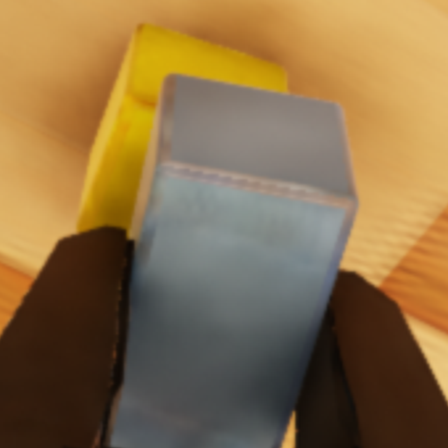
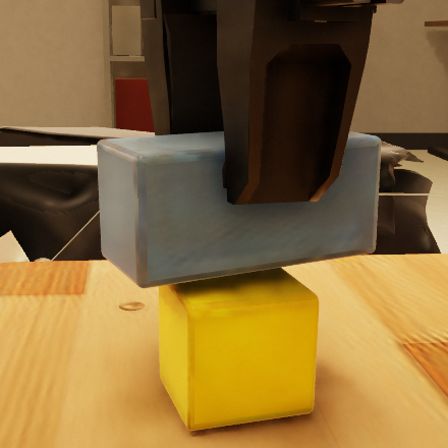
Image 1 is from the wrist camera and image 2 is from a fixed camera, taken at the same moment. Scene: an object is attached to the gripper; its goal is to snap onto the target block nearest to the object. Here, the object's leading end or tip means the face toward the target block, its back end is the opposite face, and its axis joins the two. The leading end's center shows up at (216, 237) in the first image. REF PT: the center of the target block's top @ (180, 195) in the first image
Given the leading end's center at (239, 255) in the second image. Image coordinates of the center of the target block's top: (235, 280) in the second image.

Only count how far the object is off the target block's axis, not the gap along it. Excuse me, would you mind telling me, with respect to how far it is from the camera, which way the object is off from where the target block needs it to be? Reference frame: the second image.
Too far from the camera
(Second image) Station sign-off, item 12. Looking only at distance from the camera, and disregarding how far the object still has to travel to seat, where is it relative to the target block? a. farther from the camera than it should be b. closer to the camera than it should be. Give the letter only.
a
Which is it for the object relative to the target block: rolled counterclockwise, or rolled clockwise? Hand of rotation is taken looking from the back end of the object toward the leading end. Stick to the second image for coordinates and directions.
Counterclockwise
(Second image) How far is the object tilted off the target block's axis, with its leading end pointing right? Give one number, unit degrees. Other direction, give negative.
1.4
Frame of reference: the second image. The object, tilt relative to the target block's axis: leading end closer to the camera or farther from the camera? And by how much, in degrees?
Closer, 0.1°
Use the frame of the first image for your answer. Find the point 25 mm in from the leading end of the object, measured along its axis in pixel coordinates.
(215, 333)
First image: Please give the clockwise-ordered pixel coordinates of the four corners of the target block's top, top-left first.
(126, 96), (294, 150), (230, 287), (73, 239)
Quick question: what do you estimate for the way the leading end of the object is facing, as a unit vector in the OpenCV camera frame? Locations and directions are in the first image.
[0.06, -0.48, 0.88]
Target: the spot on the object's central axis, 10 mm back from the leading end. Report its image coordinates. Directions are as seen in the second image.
(238, 215)
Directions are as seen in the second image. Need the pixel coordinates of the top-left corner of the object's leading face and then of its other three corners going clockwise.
(99, 256), (313, 228), (378, 254), (140, 292)
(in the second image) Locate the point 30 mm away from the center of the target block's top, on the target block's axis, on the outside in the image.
(237, 151)
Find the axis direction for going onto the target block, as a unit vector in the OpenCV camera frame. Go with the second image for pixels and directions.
[-0.02, 0.96, 0.28]
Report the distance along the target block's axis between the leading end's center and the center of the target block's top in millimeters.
3.6 mm
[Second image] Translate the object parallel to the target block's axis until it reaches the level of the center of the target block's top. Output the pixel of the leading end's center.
(238, 269)
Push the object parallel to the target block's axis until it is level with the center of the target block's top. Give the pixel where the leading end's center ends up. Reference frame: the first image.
(216, 225)
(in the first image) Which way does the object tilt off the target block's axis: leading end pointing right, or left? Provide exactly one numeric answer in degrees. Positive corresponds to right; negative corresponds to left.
-0.9
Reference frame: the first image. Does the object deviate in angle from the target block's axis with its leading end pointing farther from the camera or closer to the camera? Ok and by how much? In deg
Farther, 1.1°
